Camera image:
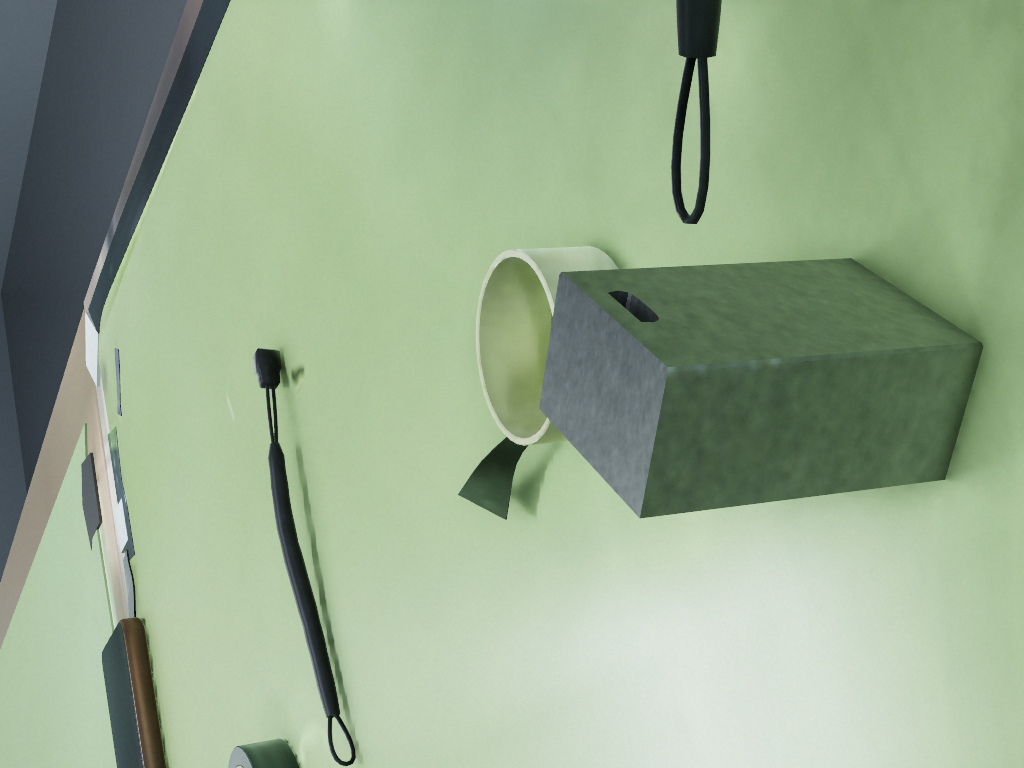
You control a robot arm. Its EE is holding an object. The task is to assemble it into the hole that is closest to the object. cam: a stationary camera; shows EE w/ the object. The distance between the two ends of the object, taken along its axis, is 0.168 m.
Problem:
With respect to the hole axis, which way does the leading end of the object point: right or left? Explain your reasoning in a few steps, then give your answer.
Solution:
Leading end at (687, 224)
20 mm back along its center line: (698, 89)
If it were straight, that would be at (712, 89)
The difference has a component of 14.4 px left
At about 7.23 px/mm, that's 14.4 / 7.23 = 2.0 mm
Its rear end leans asin(2.0 / 20) = 6° that way, so its leading end points right
Answer: Right
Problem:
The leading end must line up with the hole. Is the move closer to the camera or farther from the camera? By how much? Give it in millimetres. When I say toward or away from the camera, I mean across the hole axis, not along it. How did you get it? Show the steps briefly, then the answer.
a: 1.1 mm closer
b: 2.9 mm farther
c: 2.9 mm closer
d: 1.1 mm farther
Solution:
Leading end at (687, 224), hole at (635, 306)
Gap along the axis ≈ 12.8 mm
Pushed straight in, it lands at (672, 305)
Its miss has a component of 7.3 px farther from the camera
Scale that way ≈ 2.52 px/mm
Offset = 7.3 / 2.52 = 2.9 mm
Answer: c
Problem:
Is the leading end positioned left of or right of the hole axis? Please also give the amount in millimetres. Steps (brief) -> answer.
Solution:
Leading end at (687, 224), hole at (635, 306)
Gap along the axis ≈ 12.8 mm
Pushed straight in, it lands at (672, 305)
Its miss has a component of 36.2 px right
Scale that way ≈ 6.79 px/mm
Offset = 36.2 / 6.79 = 5.3 mm
Answer: 5.3 mm right
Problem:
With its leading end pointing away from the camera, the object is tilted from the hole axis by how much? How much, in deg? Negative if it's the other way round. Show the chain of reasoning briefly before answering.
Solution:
If it were straight, the object would be seen about 71° from end-on
It's seen about 69° from end-on
Its rear end leans 71 - 69 = 2° closer to the camera, so its leading end points farther from the camera
Answer: 2
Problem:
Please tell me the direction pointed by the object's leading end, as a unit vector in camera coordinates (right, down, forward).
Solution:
[-0.02, 0.89, 0.46]
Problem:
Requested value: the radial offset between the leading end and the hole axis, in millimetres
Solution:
6.1
